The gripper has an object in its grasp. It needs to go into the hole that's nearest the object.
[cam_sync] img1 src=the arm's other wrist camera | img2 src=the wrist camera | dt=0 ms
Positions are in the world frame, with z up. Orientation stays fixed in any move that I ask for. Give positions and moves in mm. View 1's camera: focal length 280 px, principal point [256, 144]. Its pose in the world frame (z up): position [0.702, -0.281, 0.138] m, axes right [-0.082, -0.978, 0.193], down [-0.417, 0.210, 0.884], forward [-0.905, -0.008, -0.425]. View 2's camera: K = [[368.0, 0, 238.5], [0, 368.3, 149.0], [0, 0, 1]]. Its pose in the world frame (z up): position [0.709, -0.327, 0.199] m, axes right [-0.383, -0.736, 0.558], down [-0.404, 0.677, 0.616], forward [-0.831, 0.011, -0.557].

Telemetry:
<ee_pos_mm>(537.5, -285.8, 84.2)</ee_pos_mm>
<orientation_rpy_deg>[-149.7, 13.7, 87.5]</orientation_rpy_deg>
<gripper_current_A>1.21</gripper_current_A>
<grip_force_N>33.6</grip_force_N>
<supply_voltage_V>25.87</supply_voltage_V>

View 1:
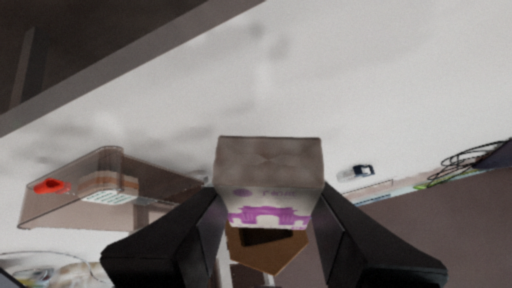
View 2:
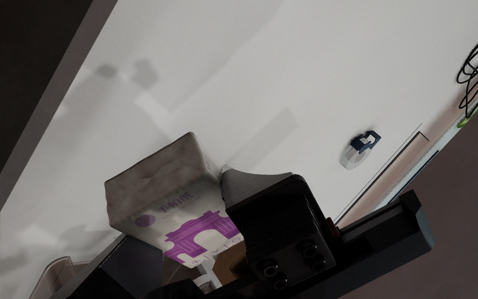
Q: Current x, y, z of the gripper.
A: (537.5, -285.8, 84.2)
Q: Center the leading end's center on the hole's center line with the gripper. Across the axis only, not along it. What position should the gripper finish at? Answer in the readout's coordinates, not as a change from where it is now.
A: (537.5, -278.7, 81.5)
